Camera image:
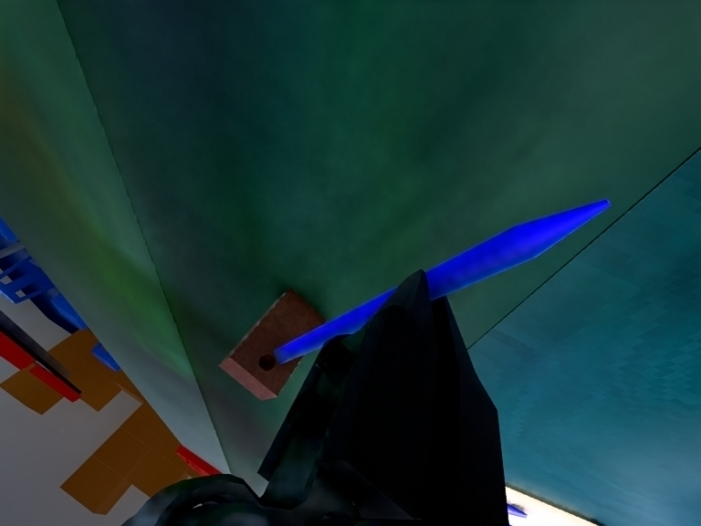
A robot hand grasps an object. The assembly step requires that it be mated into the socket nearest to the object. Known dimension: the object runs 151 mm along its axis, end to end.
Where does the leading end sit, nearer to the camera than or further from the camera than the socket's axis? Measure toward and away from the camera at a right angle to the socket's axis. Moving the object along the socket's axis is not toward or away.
Further
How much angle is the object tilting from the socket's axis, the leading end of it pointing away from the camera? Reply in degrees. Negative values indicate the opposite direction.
-1
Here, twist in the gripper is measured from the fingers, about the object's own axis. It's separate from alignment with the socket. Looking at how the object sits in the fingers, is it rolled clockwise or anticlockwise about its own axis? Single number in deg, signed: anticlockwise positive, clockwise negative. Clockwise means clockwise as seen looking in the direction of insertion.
-25
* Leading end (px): (276, 357)
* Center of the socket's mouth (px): (267, 362)
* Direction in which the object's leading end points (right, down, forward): [-0.59, 0.42, 0.69]
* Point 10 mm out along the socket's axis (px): (274, 358)
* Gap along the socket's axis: 0.87 cm
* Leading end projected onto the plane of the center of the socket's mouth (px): (270, 360)
